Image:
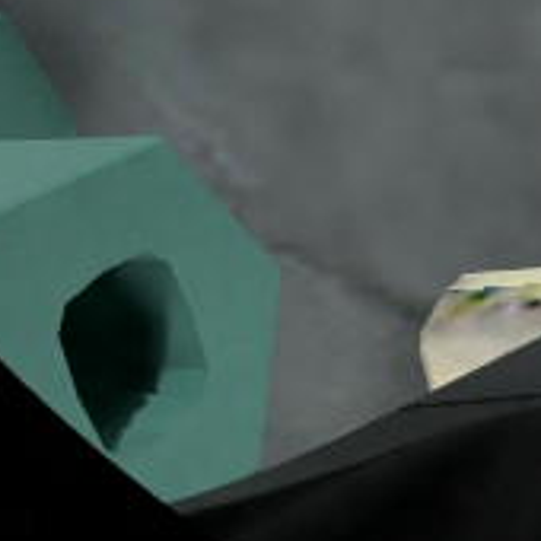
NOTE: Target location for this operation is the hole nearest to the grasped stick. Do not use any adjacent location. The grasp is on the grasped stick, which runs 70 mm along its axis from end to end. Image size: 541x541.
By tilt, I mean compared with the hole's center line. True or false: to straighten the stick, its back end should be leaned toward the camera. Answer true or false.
true

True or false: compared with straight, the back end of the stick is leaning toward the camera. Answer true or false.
false

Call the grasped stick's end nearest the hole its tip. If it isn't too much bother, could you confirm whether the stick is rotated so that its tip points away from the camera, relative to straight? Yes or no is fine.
No

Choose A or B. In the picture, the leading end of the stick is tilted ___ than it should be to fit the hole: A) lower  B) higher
A

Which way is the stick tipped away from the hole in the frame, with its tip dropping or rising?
dropping

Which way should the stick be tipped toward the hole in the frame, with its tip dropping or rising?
rising

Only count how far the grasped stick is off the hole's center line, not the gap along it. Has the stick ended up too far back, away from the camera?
Yes

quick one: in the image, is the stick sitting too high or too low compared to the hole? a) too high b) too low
a

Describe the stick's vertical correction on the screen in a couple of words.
Move it down

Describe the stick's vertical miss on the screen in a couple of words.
Too far up
